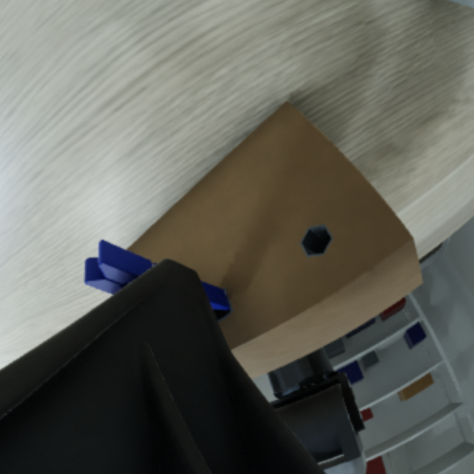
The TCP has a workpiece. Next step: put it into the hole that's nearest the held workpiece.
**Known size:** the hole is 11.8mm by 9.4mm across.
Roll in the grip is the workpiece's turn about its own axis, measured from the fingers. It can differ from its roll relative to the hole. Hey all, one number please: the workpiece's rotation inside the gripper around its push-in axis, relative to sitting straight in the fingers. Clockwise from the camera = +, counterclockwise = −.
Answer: -6°
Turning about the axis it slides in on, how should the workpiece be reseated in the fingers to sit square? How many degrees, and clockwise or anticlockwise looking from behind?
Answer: 6 degrees clockwise
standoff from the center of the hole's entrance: 0.2 cm
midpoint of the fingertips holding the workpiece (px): x=163, y=277
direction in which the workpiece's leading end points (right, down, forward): [0.73, 0.43, 0.53]
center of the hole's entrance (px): x=214, y=308
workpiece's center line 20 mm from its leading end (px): x=169, y=291
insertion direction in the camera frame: [0.73, 0.42, 0.53]
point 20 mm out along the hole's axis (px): x=169, y=293
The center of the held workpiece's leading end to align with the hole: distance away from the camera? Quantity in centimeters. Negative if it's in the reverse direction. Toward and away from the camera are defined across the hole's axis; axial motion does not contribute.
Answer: 0.2
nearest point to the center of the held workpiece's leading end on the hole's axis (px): x=211, y=307
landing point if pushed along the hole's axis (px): x=219, y=308
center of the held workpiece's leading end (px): x=215, y=307
